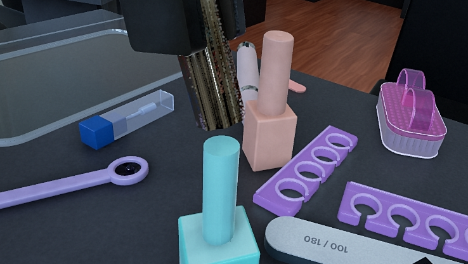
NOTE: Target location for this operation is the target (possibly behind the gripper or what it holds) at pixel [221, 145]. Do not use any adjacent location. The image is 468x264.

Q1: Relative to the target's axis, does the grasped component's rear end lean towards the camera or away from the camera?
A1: away
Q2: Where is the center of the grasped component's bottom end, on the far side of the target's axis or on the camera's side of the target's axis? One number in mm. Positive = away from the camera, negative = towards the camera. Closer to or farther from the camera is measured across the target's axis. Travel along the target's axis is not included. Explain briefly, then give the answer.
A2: Leading end at [222, 120], target at [221, 145]
Gap along the axis ≈ 10.1 mm
Pushed straight on, it lands at [221, 146]
Its miss has a component of 0.6 px towards the camera
Scale that way ≈ 1.78 px/mm
Offset = 0.6 / 1.78 = 0.3 mm
=> -0.3
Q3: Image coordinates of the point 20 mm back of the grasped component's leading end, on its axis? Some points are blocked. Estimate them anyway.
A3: [206, 59]
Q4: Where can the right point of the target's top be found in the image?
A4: [240, 145]
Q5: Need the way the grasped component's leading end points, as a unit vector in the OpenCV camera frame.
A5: [0.16, 0.93, 0.34]
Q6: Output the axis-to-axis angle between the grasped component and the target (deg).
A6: 19°
